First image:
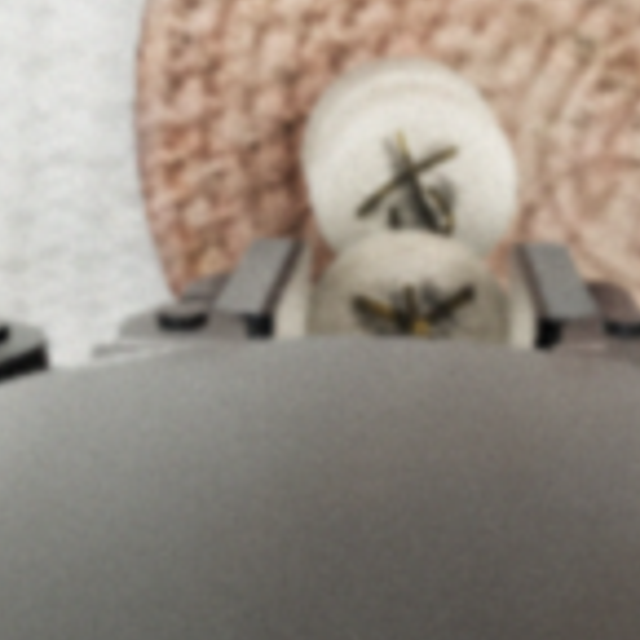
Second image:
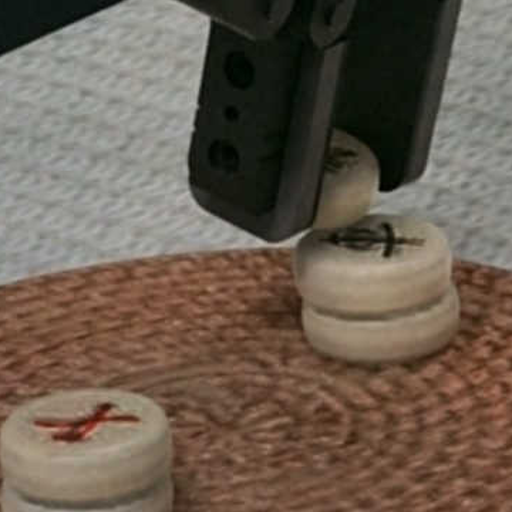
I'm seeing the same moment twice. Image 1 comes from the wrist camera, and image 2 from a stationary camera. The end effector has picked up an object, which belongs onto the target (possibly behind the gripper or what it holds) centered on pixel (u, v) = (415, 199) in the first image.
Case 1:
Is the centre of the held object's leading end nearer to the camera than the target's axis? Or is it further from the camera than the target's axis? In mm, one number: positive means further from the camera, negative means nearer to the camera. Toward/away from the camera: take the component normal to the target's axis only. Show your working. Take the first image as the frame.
The first image: leading end at (408, 327), target at (415, 199)
The second image: leading end at (296, 196), target at (370, 239)
Let g be the gap along the axis, d the offset away from the first image's camera, and s the offset to the right in the first image
s ≈ -2.8 mm
In the first image it looks 16.0 mm out along the axis: 0.42 g + 0.91 d + 0.02 s = 16.0
In the second image it looks 8.0 mm out along the axis: 0.92 g + 0.19 d - 0.33 s = 8.0
Solving: g = 4.5 mm, d = 15.6 mm
=> 15.6
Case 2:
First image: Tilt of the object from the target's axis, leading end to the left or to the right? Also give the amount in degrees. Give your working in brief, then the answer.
Leading end at (408, 327)
10 mm back along its center line: (407, 350)
If it were straight, that would be at (412, 368)
The difference has a component of 3.0 px to the left
At about 8.28 px/mm, that's 3.0 / 8.28 = 0.4 mm
Its rear end leans asin(0.4 / 10) = 2° that way, so its leading end points to the right
=> 2° right
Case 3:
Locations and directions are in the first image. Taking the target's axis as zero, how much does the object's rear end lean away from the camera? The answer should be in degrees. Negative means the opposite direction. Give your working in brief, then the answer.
Leading end at (408, 327)
10 mm back along its center line: (407, 350)
If it were straight, that would be at (412, 368)
The difference has a component of 17.0 px nearer to the camera
At about 7.06 px/mm, that's 17.0 / 7.06 = 2.4 mm
Its rear end leans asin(2.4 / 10) = 14° that way, so its leading end points further from the camera
=> -14
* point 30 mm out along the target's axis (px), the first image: (431, 318)
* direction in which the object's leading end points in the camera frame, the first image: [-0.04, -0.29, 0.96]
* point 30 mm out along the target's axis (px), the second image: (361, 71)
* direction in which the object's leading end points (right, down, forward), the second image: [-0.19, 0.89, 0.42]
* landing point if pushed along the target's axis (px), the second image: (297, 220)
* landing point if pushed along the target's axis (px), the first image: (406, 310)
